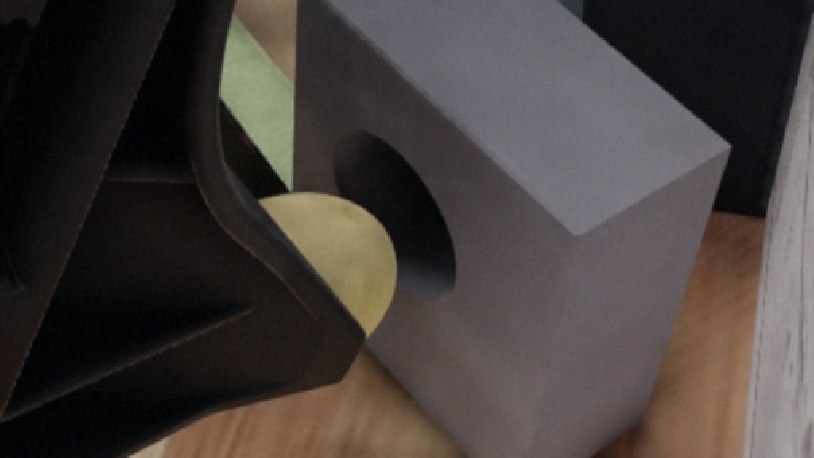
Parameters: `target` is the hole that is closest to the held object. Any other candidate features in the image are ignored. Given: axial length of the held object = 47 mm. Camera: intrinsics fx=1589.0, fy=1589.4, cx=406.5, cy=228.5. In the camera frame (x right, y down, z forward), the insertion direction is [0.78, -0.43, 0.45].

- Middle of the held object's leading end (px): (381, 237)
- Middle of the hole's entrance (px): (392, 216)
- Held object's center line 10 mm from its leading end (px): (337, 260)
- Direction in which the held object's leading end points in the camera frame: [0.77, -0.40, 0.49]
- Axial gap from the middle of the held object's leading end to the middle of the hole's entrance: 2.5 mm
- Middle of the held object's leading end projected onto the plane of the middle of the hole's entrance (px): (392, 231)
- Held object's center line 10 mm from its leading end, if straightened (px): (337, 261)

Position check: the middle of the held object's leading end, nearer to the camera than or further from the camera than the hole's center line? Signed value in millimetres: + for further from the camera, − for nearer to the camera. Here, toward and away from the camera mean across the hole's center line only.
+3.2

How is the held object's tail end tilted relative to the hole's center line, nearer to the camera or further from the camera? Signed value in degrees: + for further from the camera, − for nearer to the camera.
-3

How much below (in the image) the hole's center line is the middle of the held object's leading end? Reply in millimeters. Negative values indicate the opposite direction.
+2.4

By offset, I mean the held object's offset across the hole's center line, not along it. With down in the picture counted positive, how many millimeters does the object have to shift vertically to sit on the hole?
-2.4 mm
